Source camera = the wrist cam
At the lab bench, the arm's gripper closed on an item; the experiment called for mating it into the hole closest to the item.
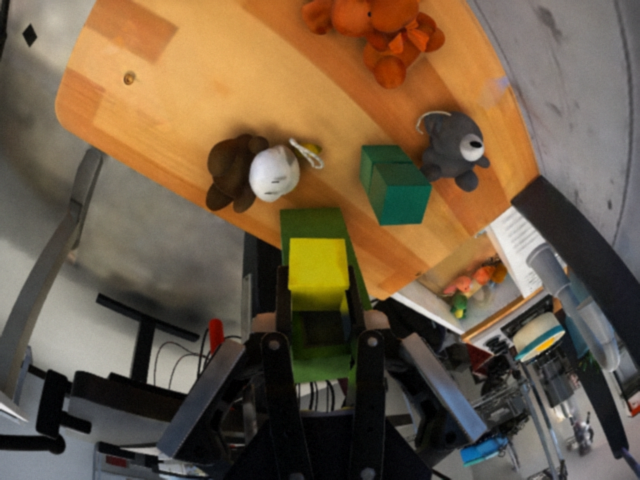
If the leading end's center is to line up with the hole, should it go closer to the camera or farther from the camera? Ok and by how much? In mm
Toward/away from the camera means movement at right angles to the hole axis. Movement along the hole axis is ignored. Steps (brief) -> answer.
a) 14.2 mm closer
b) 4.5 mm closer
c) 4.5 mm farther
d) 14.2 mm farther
Leading end at (315, 288), hole at (333, 315)
Gap along the axis ≈ 4.5 mm
Pushed straight in, it lands at (315, 293)
Its miss has a component of 20.2 px farther from the camera
Scale that way ≈ 1.42 px/mm
Offset = 20.2 / 1.42 = 14.2 mm
Final answer: a
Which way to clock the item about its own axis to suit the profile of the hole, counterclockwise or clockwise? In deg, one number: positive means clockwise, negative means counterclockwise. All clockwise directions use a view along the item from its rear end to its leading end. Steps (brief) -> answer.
Across its leading end, its midline runs from (290, 288) to (340, 288)
Matched to the hole, that would run from (290, 290) to (340, 286)
So it's rolled about 6° clockwise
Final answer: -6
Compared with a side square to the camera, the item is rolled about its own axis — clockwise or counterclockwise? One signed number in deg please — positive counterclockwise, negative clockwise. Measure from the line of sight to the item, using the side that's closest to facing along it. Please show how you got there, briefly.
Across its leading end, its midline runs from (290, 288) to (340, 288)
Square to the camera, that would run from (290, 286) to (340, 290)
So it's rolled about 6° counterclockwise
Final answer: 6
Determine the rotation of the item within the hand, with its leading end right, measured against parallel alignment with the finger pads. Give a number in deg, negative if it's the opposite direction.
0
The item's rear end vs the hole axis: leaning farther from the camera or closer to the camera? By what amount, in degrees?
Closer, 9°
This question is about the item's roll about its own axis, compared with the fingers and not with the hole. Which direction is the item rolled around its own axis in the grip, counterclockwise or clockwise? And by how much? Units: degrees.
0°
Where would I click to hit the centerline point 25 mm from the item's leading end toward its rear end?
(317, 265)
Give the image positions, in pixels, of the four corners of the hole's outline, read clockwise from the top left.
(299, 294), (355, 289), (369, 338), (306, 345)
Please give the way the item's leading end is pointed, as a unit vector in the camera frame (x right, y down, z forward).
[-0.06, 0.62, 0.78]
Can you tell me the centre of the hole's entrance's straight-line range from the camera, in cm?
16.0 cm
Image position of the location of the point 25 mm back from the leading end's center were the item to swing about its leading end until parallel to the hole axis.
(318, 259)
